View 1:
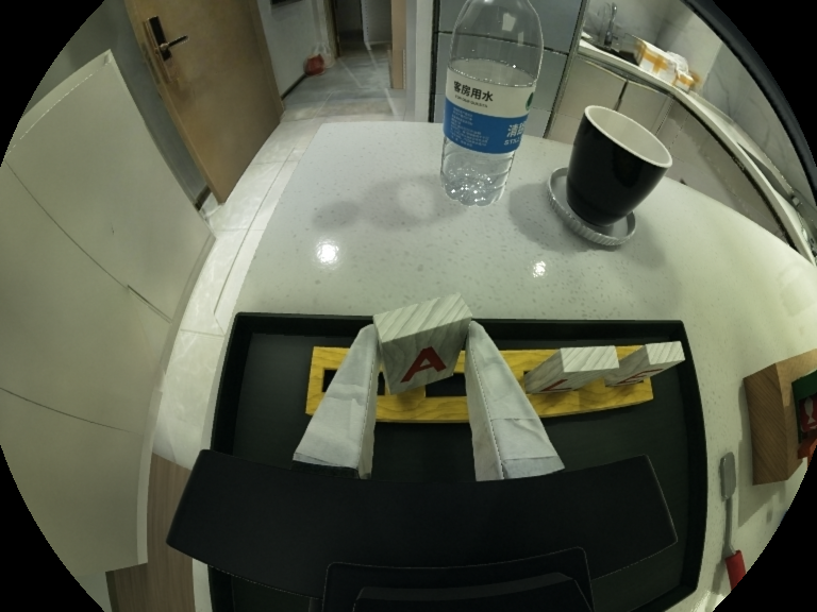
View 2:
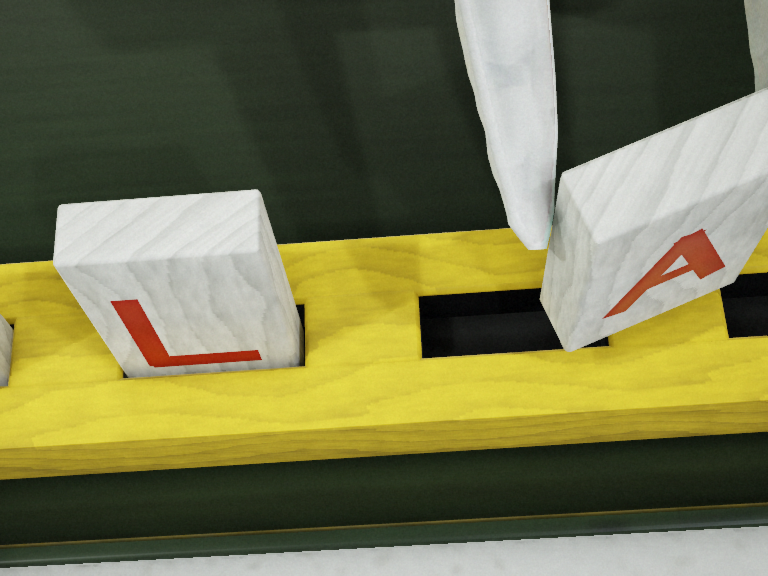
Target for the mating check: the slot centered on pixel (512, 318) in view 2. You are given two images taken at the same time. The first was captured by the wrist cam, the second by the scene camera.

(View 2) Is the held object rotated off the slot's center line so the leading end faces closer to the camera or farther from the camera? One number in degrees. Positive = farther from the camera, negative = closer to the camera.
8
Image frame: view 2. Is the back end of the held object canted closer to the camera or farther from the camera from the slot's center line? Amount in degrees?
Closer, 8 degrees
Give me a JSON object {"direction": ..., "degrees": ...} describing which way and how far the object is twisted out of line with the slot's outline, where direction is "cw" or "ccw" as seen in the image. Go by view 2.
{"direction": "ccw", "degrees": 20}
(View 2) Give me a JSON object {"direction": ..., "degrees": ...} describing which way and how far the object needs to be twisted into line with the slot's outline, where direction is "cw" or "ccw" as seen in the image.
{"direction": "cw", "degrees": 20}
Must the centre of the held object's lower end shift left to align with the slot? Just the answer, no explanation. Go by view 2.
Yes
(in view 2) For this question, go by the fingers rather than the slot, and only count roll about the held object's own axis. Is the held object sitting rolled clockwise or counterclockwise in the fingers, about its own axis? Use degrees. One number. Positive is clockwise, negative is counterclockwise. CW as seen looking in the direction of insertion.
-20
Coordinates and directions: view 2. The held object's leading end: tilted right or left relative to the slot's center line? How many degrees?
Left, 2 degrees
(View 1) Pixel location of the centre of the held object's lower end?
(418, 375)
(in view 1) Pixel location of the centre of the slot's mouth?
(457, 384)
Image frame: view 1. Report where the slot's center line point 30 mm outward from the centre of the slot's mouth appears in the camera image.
(467, 370)
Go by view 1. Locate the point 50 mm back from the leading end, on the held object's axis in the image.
(422, 324)
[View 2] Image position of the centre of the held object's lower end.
(636, 289)
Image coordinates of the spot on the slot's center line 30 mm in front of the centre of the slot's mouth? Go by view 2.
(515, 243)
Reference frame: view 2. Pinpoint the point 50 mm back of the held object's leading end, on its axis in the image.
(681, 179)
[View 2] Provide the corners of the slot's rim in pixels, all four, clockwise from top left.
(416, 291), (602, 278), (611, 346), (420, 358)
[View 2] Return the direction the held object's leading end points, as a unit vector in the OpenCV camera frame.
[0.07, 0.32, 0.95]
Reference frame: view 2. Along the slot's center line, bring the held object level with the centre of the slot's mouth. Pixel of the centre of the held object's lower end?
(629, 318)
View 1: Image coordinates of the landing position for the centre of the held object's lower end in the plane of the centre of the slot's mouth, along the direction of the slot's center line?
(417, 381)
